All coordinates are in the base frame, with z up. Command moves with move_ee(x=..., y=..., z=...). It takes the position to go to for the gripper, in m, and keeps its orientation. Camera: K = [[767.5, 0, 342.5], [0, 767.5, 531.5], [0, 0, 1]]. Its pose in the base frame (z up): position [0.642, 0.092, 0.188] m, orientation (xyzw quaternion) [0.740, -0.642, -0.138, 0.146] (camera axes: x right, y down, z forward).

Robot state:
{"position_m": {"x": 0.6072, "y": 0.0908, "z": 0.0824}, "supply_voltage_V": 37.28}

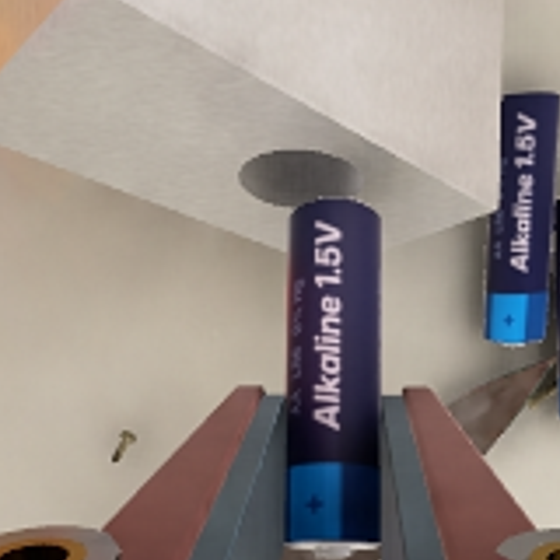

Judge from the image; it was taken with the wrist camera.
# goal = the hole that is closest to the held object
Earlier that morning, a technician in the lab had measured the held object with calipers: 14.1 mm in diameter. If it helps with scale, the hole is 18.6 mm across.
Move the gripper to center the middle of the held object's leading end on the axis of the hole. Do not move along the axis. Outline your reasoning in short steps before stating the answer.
Now at {"x": 0.6072, "y": 0.0908, "z": 0.0824}
Move by {"x": -0.0005, "y": 0.0051, "z": 0.0002}
x: 0.6072 - 0.0005 = 0.6067
y: 0.0908 + 0.0051 = 0.0959
z: 0.0824 + 0.0002 = 0.0826
Answer: move_ee(x=0.6067, y=0.0959, z=0.0826)
